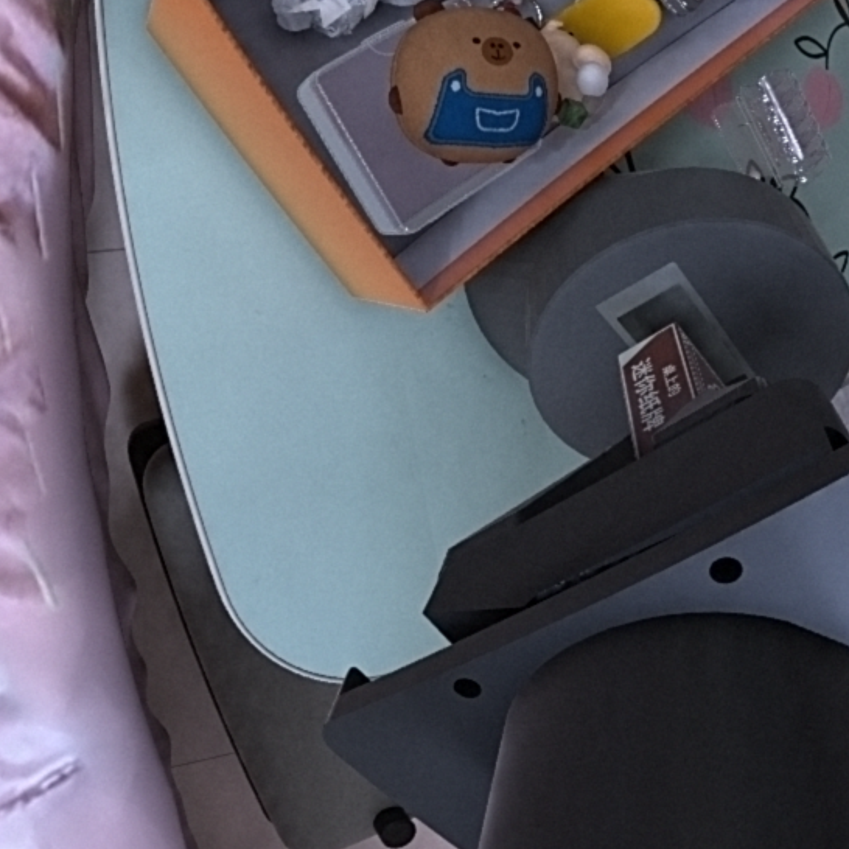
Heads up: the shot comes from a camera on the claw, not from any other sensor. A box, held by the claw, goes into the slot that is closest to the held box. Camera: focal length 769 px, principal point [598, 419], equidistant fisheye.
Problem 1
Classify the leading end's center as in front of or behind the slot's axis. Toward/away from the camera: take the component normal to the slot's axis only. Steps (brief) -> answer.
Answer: Leading end at [700, 404], slot at [698, 365]
Gap along the axis ≈ 22.9 mm
Pushed straight in, it lands at [686, 353]
Its miss has a component of 15.0 px toward the viewer
Scale that way ≈ 2.32 px/mm
Offset = 15.0 / 2.32 = 6.5 mm
Answer: in front
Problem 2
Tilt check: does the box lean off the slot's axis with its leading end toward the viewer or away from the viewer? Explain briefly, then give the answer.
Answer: Leading end at [700, 404]
10 mm back along its center line: [706, 427]
If it were straight, that would be at [706, 428]
The difference has a component of 0.8 px toward the viewer
At about 2.36 px/mm, that's 0.8 / 2.36 = 0.3 mm
Its tail end leans asin(0.3 / 10) = 2° that way, so its leading end points away from the viewer
Answer: away
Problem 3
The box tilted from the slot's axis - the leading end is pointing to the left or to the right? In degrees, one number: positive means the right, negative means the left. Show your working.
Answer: Leading end at [700, 404]
10 mm back along its center line: [706, 427]
If it were straight, that would be at [706, 428]
The difference has a component of 0.4 px to the right
At about 3.51 px/mm, that's 0.4 / 3.51 = 0.1 mm
Its tail end leans asin(0.1 / 10) = 1° that way, so its leading end points to the left
Answer: -1
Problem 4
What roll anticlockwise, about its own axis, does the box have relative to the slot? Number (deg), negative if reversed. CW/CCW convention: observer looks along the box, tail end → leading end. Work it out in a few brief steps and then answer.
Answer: Across its leading end, its midline runs from [672, 419] to [728, 388]
Matched to the slot, that would run from [672, 419] to [728, 389]
So it's rolled about 1° anticlockwise
Answer: 1
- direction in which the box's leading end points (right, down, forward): [-0.10, -0.68, 0.72]
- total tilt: 2°
